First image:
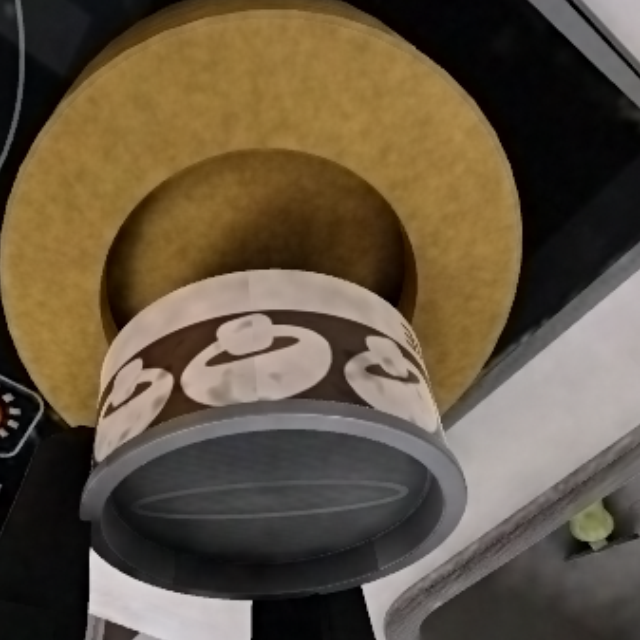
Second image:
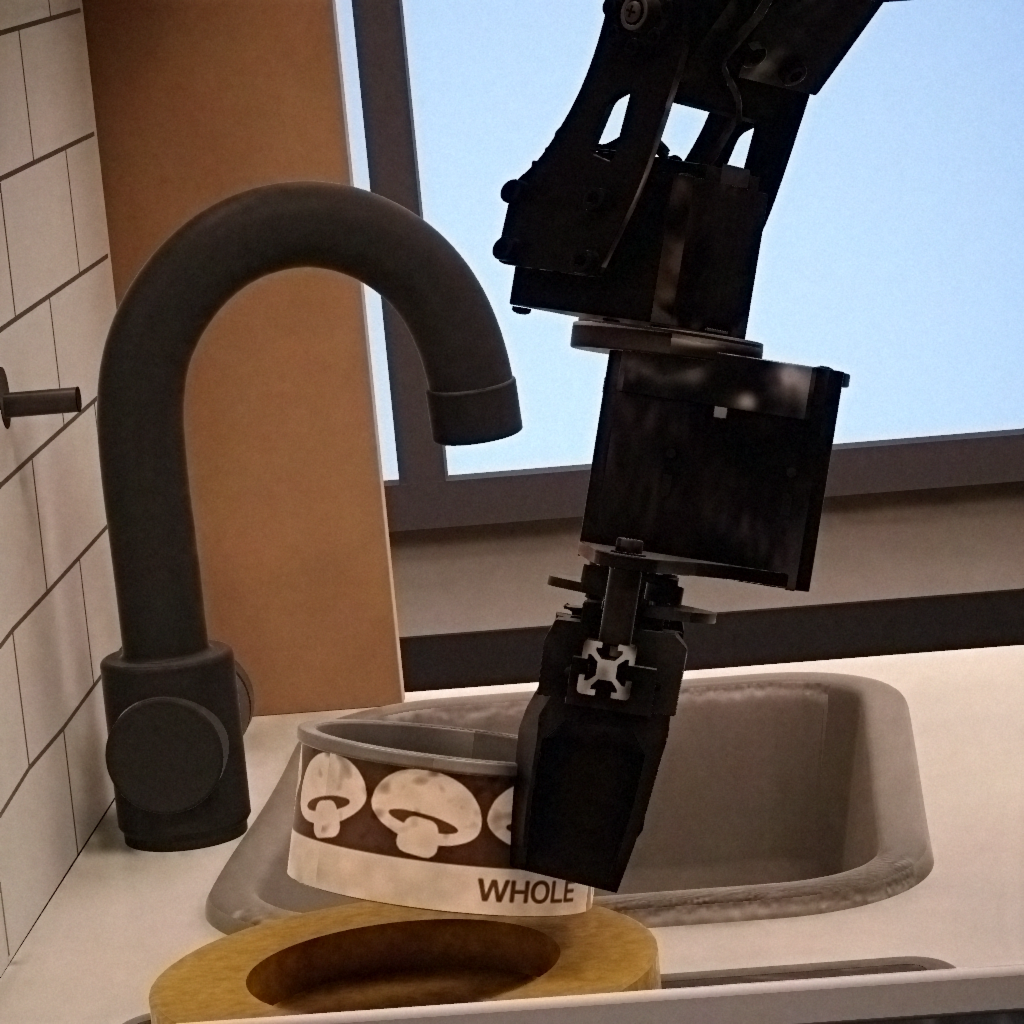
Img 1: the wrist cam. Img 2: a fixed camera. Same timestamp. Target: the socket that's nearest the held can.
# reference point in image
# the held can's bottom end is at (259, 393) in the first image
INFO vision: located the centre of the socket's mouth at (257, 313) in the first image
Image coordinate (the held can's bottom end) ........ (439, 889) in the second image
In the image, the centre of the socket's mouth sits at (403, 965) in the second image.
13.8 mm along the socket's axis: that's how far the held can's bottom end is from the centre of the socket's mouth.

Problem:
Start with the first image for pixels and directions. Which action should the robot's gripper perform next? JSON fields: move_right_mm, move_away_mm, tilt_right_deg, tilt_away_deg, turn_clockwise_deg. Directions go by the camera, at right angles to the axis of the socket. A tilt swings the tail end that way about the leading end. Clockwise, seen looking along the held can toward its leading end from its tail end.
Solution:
{"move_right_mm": 1.4, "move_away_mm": -10.2, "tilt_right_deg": 1, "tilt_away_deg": -14, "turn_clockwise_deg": 0}
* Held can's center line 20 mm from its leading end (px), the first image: (266, 477)
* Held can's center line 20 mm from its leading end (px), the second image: (450, 794)
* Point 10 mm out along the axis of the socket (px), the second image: (398, 918)
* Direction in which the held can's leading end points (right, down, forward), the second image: [-0.11, 0.99, 0.04]
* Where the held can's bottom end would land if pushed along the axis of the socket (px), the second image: (446, 954)
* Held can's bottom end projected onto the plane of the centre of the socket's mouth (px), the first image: (255, 355)
